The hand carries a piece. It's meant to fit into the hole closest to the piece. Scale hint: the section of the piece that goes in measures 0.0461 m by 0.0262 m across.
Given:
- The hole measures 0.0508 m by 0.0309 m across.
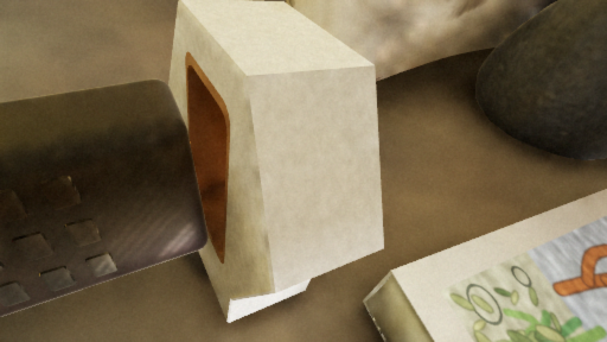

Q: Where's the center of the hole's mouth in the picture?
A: (205, 165)
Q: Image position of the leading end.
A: (191, 167)
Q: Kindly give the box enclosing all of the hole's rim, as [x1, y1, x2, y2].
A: [186, 58, 227, 260]
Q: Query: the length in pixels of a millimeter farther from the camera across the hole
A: 0.8
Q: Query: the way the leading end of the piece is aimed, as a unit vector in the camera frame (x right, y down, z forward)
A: [0.90, -0.26, 0.36]
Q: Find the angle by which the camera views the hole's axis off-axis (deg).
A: 77
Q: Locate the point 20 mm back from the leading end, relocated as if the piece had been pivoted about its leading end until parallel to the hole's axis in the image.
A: (112, 182)
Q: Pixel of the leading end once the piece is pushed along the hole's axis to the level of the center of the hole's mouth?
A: (205, 164)
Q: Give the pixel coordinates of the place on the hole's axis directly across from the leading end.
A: (191, 168)
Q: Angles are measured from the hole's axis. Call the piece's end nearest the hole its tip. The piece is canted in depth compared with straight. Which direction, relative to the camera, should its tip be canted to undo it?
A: Away from the camera
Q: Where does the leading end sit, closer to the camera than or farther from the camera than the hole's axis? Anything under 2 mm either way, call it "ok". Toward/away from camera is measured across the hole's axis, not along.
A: ok
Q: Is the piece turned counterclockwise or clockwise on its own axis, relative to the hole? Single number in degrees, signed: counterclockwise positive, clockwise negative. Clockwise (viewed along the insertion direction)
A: 1
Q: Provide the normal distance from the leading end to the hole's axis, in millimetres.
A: 0.4
